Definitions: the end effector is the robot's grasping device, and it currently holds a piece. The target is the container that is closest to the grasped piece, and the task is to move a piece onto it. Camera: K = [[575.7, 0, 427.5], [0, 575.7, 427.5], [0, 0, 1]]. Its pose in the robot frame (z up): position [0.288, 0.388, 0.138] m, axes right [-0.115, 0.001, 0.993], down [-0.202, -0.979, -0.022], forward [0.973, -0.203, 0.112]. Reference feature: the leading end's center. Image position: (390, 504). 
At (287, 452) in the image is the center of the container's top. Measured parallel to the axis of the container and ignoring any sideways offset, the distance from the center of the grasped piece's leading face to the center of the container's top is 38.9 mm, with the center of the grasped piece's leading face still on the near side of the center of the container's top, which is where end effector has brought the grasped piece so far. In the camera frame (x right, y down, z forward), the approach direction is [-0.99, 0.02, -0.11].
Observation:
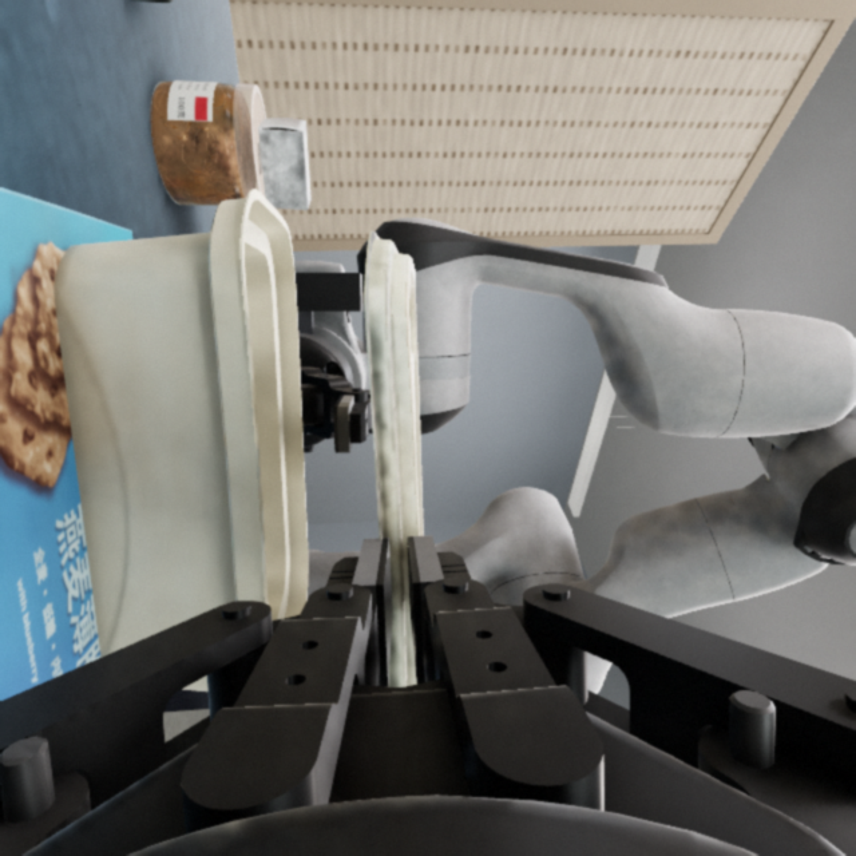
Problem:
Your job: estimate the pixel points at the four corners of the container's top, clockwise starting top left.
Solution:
(239, 166), (294, 231), (310, 589), (276, 778)

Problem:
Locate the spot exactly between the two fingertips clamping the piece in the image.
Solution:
(399, 582)

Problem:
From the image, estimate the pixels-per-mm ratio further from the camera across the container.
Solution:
0.4

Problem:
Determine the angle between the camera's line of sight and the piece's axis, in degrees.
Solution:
86.2°

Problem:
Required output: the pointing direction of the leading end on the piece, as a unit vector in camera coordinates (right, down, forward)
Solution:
[-1.00, 0.03, 0.00]

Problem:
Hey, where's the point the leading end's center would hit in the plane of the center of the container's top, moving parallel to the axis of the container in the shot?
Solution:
(284, 508)

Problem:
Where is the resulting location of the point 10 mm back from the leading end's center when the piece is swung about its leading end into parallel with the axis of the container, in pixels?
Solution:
(417, 503)

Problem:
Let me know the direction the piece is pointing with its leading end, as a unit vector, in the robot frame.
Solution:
[0.11, -0.03, -0.99]

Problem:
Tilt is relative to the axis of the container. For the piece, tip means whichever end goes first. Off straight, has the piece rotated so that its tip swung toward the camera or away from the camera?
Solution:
Away from the camera

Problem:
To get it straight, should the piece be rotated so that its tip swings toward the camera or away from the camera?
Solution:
Toward the camera

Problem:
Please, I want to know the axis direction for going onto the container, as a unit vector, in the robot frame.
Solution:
[0.00, 0.00, -1.00]

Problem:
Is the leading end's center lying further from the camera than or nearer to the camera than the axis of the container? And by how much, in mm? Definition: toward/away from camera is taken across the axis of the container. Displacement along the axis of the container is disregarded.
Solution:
Can't tell exactly from this view: probably between 17.0 mm nearer and 1.0 mm nearer. A closer look or another angle would help.

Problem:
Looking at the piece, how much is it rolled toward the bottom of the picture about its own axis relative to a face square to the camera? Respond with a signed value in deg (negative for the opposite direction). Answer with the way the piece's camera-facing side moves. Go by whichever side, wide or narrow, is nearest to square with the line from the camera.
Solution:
17.7

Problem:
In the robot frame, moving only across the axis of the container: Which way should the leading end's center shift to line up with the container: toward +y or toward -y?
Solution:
+y

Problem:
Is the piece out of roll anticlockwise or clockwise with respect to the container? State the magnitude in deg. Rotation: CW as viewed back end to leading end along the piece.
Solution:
Clockwise, 1.6°
